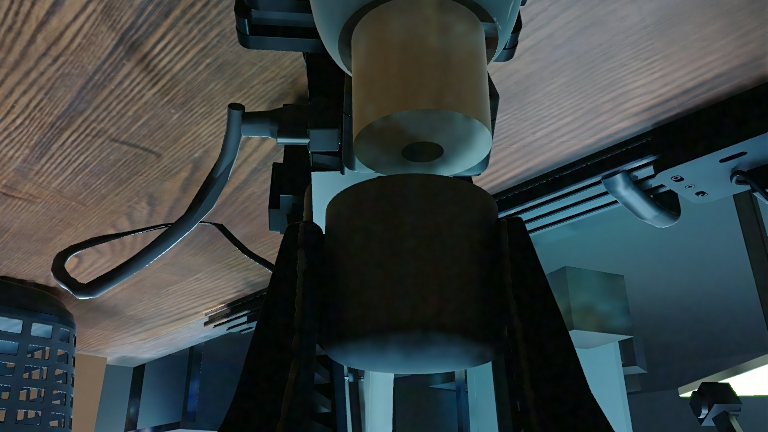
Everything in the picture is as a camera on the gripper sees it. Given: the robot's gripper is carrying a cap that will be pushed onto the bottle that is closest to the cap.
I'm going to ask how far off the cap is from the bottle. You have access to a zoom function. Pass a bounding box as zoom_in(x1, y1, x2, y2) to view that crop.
zoom_in(260, 0, 630, 370)
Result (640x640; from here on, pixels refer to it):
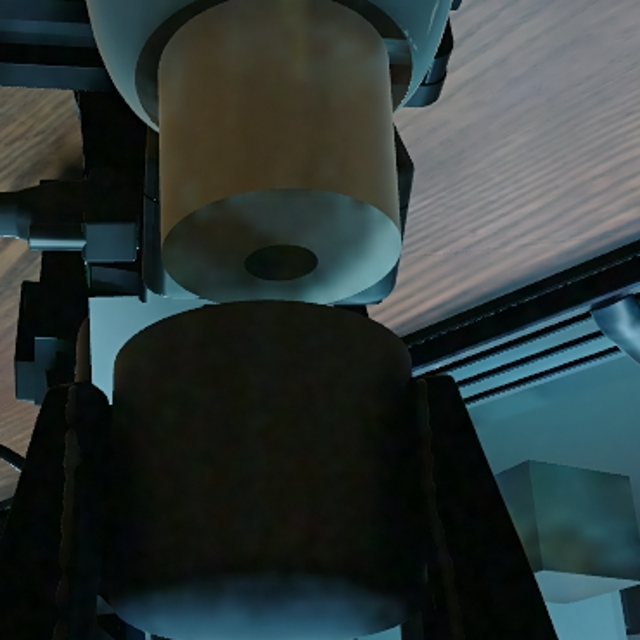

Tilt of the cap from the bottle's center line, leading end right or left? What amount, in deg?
0 degrees

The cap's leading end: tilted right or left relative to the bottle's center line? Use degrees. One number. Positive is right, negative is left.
0

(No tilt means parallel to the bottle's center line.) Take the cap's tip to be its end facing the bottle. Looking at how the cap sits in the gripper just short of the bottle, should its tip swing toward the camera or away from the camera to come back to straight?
Its tip should swing 3° toward the camera.

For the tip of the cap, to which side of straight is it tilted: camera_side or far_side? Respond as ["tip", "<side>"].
["tip", "far_side"]

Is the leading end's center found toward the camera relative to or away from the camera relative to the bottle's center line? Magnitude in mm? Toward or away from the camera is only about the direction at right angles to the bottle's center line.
4.4 mm away

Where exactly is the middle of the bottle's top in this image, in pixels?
(281, 263)

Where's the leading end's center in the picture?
(261, 374)

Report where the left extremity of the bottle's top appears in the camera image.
(160, 268)

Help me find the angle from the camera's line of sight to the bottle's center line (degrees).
61

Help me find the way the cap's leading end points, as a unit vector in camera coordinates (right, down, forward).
[0.00, -0.90, 0.44]

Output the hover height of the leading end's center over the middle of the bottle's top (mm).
11.2

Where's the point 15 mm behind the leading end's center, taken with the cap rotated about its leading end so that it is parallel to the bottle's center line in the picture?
(266, 507)

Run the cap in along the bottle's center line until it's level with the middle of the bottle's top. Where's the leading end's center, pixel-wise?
(258, 283)

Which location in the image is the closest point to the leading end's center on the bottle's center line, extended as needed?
(284, 356)
